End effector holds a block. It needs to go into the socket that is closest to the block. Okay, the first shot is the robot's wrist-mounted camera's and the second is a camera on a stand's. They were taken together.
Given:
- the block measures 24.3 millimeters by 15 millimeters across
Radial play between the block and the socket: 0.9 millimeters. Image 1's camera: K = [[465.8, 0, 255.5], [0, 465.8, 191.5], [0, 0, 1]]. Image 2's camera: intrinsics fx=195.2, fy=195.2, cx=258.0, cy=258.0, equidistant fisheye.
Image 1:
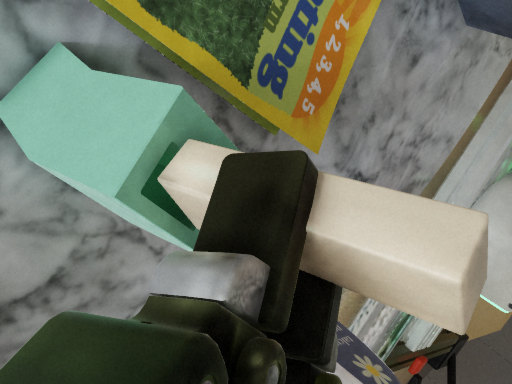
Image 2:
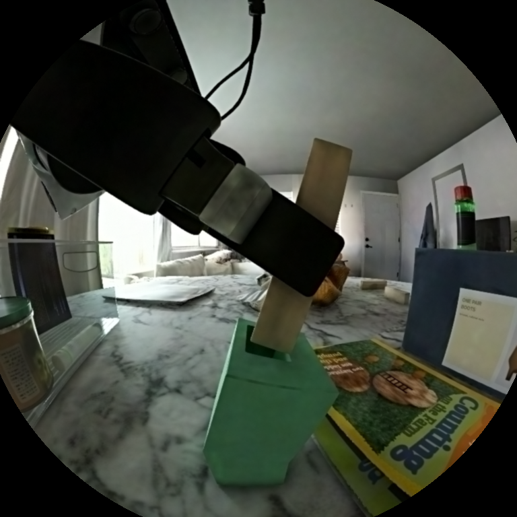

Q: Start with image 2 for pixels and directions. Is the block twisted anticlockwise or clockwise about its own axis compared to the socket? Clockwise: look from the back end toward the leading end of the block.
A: Clockwise
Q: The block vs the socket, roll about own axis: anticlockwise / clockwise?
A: Clockwise
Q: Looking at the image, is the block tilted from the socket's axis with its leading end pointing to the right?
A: No
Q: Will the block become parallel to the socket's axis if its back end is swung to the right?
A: No
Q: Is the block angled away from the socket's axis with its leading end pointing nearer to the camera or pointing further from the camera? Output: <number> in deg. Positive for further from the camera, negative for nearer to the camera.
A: +0.6
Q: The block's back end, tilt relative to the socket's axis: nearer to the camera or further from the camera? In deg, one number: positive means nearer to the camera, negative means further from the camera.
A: +0.6
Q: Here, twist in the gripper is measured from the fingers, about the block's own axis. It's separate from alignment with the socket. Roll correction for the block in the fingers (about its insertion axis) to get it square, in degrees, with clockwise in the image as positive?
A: -8.3°
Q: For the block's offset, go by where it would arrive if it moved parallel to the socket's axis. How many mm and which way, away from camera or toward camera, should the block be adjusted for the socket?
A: 0.8 mm toward the camera.
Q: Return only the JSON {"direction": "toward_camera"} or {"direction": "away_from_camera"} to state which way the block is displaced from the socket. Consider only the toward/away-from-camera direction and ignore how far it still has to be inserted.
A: {"direction": "away_from_camera"}
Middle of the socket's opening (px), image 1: (183, 188)
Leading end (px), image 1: (192, 185)
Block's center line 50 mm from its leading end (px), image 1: (349, 237)
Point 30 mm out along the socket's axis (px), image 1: (263, 218)
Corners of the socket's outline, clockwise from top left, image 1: (171, 140), (220, 185), (193, 231), (139, 192)
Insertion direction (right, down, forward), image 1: [-0.76, -0.25, 0.59]
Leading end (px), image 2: (272, 335)
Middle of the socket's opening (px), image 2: (266, 341)
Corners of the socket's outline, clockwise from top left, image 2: (247, 324), (281, 333), (291, 362), (245, 352)
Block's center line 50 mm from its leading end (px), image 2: (313, 215)
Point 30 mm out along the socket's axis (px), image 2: (289, 270)
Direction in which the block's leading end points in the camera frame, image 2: [-0.31, 0.95, 0.04]
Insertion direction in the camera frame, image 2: [-0.28, 0.96, 0.03]
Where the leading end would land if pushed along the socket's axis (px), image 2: (270, 341)
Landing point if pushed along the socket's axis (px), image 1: (185, 182)
